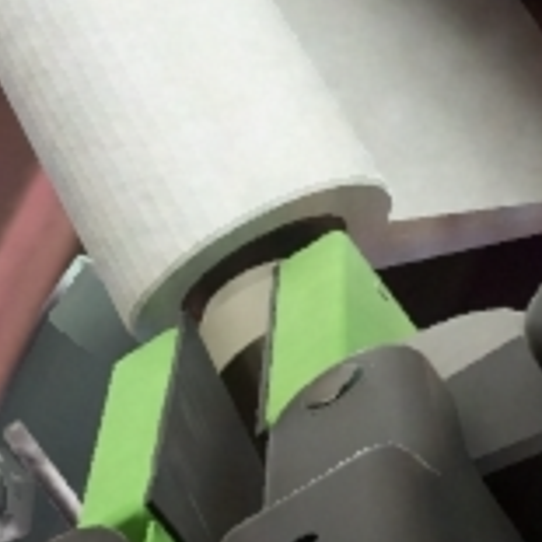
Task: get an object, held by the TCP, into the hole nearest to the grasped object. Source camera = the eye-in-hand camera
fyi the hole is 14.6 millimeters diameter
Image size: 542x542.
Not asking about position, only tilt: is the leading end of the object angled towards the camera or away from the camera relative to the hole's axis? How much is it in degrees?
6 deg away
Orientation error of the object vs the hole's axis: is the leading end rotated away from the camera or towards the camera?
away
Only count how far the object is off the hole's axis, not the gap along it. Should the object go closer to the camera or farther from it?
Farther
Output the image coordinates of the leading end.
(257, 293)
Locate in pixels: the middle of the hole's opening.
(264, 269)
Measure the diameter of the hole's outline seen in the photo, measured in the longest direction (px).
163
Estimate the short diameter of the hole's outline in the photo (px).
54
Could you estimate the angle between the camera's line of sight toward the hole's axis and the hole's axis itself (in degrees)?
71
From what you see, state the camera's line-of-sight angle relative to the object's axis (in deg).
66
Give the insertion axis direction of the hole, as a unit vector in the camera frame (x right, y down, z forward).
[-0.43, -0.75, 0.50]
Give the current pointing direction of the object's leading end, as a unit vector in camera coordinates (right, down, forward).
[-0.36, -0.72, 0.59]
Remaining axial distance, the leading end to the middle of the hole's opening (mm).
2 mm
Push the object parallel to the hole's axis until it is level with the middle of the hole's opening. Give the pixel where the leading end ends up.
(244, 270)
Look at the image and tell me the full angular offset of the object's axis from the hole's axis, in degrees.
6
